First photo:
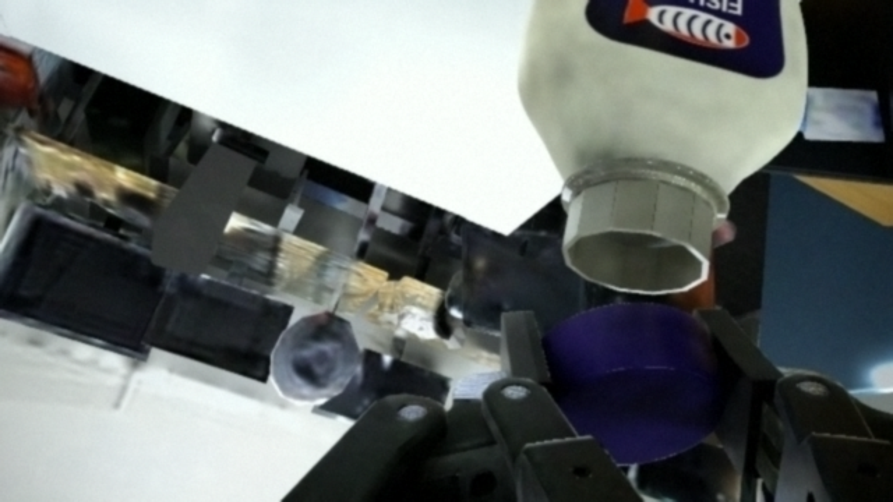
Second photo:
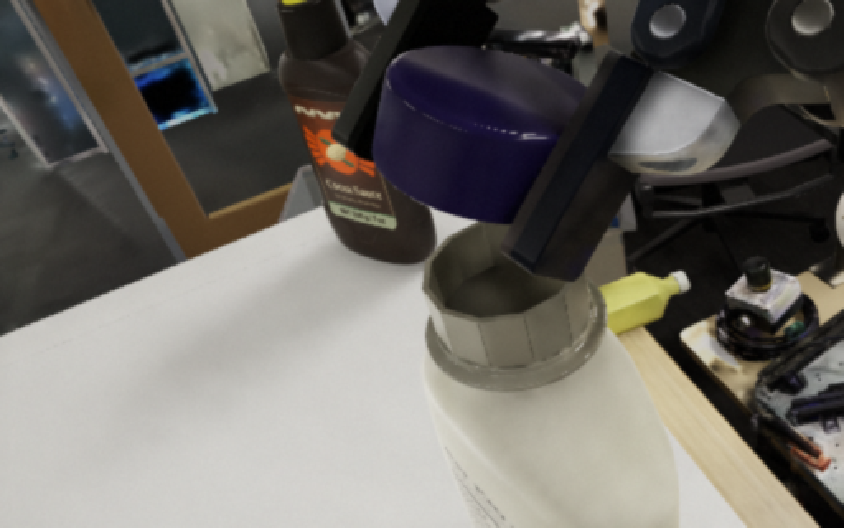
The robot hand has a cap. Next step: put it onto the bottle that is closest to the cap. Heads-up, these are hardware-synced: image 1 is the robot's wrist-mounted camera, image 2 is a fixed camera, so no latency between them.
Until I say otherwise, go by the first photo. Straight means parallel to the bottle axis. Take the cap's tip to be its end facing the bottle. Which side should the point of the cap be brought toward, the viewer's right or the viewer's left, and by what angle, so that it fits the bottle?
The viewer's right, 16.0°
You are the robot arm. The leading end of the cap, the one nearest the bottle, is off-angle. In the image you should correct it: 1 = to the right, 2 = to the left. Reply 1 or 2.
1
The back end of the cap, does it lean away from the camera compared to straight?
No
